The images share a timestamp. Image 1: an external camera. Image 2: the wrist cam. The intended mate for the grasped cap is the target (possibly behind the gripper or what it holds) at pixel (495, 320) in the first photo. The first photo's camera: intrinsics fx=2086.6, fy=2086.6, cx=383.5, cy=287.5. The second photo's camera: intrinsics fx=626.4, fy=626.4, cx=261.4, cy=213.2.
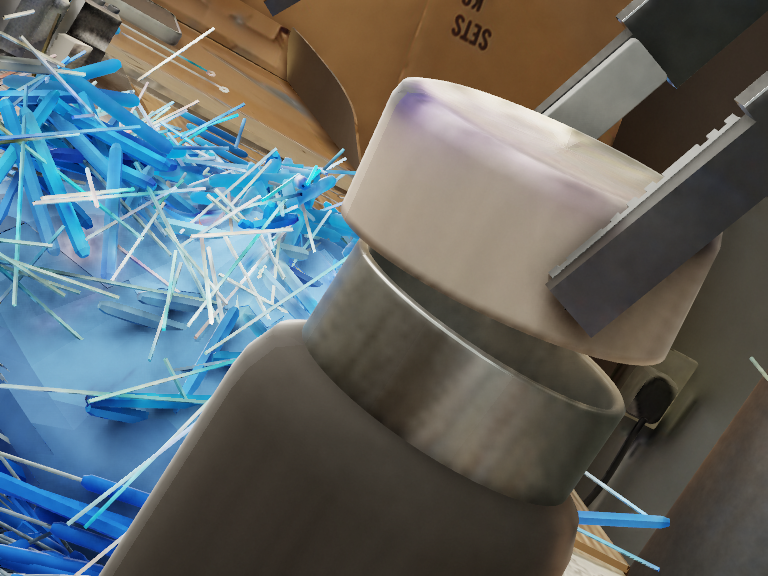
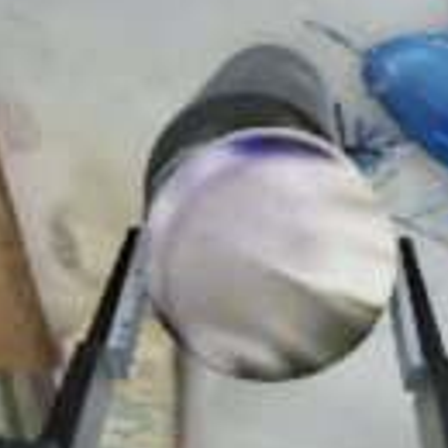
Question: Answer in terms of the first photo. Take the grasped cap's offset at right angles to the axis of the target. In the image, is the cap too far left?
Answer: Yes
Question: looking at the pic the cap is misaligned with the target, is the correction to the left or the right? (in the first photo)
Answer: to the right
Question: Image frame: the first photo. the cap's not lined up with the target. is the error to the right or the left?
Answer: to the left
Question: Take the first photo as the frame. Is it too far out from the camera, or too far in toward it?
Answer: Too far out from the camera, 10.7 mm.
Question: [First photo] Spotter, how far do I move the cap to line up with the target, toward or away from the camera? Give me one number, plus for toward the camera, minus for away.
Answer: +10.7 mm
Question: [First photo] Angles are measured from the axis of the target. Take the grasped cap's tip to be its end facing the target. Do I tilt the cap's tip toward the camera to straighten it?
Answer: Yes.
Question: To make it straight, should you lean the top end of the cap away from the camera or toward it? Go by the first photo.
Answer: away
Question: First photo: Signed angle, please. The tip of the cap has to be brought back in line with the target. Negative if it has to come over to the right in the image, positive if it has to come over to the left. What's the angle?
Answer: 7.8°
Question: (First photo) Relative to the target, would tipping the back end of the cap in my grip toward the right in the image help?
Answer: Yes
